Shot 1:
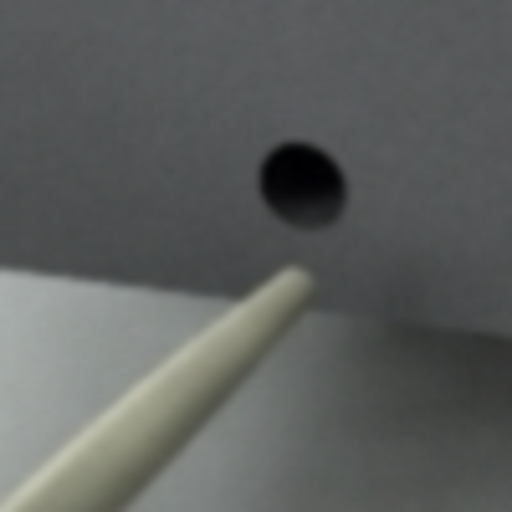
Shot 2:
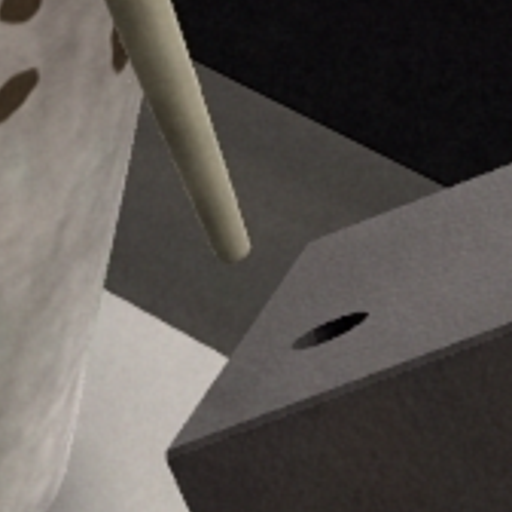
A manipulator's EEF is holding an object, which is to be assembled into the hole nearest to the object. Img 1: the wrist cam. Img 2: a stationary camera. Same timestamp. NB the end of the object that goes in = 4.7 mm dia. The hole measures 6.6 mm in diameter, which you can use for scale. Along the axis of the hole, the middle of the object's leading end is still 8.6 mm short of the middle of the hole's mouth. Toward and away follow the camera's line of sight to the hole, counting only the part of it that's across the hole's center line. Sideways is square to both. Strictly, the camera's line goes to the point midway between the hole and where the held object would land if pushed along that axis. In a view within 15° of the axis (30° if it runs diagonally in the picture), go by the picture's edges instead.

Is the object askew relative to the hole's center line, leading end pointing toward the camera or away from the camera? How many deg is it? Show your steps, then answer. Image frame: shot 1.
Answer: If it were straight, the object would be seen about 35° from end-on
It's seen about 28° from end-on
Its rear end leans 35 - 28 = 7° toward the camera, so its leading end points away from the camera
Answer: Away, 7°

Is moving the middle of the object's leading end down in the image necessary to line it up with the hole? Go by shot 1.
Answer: No

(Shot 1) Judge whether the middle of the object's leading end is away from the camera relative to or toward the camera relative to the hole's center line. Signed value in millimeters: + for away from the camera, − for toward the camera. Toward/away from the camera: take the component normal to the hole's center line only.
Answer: 0.0
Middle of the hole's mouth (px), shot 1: (302, 186)
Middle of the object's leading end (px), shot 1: (298, 286)
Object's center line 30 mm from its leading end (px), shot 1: (128, 447)
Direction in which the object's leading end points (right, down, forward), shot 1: [0.44, -0.31, 0.84]
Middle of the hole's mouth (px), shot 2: (329, 330)
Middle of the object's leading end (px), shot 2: (235, 257)
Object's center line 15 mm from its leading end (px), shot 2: (167, 75)
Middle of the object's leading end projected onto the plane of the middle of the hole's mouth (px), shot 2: (280, 359)
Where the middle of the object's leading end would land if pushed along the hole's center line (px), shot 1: (350, 237)

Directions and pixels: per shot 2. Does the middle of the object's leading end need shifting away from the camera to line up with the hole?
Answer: Yes

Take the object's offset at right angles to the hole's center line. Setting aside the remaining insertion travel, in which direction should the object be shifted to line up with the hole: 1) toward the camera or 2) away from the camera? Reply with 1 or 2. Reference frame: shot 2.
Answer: 2

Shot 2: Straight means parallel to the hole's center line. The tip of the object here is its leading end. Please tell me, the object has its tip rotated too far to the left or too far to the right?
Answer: Too far to the left.

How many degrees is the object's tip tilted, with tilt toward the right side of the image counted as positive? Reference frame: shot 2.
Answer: -4°
